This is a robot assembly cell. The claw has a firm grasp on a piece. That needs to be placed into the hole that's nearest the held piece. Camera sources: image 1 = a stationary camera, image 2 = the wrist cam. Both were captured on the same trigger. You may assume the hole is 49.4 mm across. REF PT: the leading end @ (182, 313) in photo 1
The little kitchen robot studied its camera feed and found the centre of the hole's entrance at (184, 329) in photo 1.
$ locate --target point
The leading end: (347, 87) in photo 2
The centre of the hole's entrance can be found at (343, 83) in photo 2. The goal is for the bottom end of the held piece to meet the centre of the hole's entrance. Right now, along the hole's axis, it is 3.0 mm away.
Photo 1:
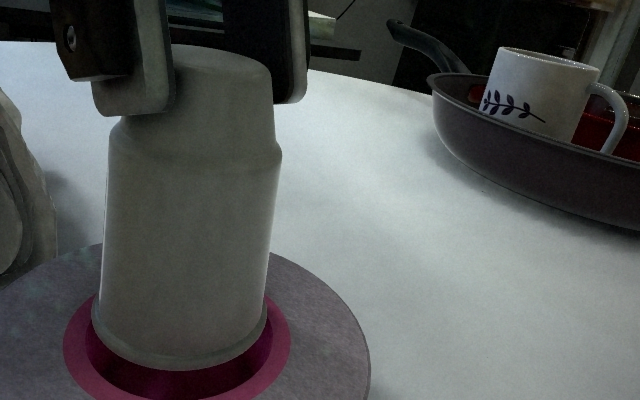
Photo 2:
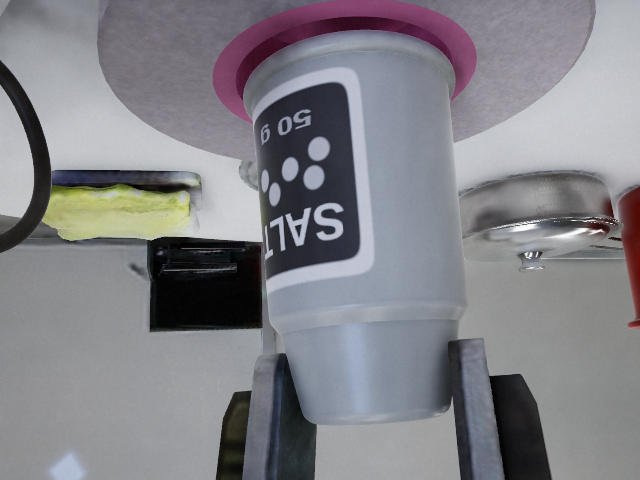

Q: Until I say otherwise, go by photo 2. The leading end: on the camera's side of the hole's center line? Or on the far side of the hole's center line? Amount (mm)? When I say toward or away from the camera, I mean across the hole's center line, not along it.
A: 3.4 mm to the camera's side
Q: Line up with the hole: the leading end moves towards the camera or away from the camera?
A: Away
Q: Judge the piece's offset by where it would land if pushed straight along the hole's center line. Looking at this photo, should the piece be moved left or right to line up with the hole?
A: It should be moved left.
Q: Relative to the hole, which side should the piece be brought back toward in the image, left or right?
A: Left
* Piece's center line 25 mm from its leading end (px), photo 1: (190, 235)
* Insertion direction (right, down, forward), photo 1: [-0.18, 0.89, 0.41]
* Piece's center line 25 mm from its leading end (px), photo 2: (357, 194)
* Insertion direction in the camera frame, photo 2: [-0.06, -0.97, 0.24]
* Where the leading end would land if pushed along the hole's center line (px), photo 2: (346, 75)
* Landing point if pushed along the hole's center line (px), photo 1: (182, 321)
